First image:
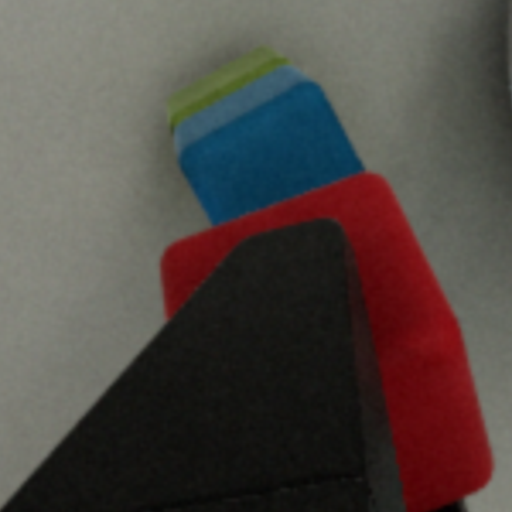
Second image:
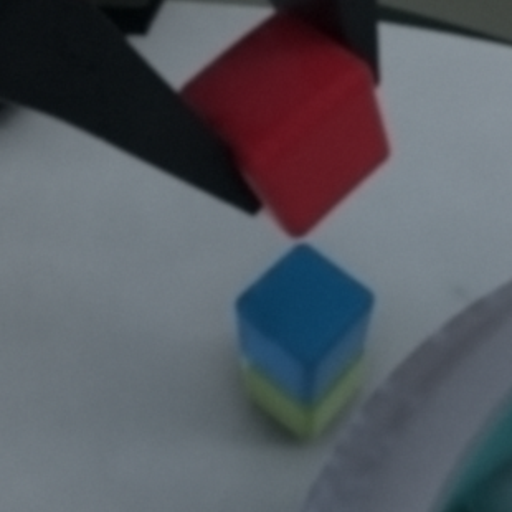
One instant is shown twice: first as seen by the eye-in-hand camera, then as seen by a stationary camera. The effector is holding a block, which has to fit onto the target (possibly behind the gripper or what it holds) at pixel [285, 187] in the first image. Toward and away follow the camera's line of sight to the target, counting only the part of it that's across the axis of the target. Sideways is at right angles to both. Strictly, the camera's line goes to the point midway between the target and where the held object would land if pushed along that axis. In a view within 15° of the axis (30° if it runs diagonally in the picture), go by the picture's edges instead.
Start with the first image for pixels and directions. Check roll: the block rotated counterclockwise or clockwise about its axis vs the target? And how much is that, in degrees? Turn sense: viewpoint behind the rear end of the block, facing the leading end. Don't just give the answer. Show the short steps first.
Across its leading end, its midline runs from (190, 314) to (398, 235)
Matched to the target, that would run from (196, 324) to (394, 225)
So it's rolled about 8° clockwise
=> Clockwise, 8 deg
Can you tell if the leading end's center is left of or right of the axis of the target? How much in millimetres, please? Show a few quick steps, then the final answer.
Leading end at (295, 274), target at (285, 187)
Gap along the axis ≈ 38.2 mm
Pushed straight on, it lands at (254, 190)
Its miss has a component of 28.2 px left
Scale that way ≈ 6.37 px/mm
Offset = 28.2 / 6.37 = 4.4 mm
=> Left, 4.4 mm
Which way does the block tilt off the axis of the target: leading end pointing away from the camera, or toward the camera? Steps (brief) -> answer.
If it were straight, the block would be seen about 22° from end-on
It's seen about 44° from end-on
Its rear end leans 44 - 22 = 22° away from the camera, so its leading end points toward the camera
=> Toward
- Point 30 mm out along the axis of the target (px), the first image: (323, 247)
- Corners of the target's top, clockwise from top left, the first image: (178, 159), (316, 81), (386, 214), (254, 293)
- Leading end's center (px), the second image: (306, 164)
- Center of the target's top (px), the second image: (305, 295)
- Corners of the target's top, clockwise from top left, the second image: (232, 299), (302, 236), (377, 292), (310, 362)
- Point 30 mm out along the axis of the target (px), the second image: (312, 210)
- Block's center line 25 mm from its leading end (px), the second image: (265, 79)
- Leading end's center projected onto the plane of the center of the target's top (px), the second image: (297, 279)
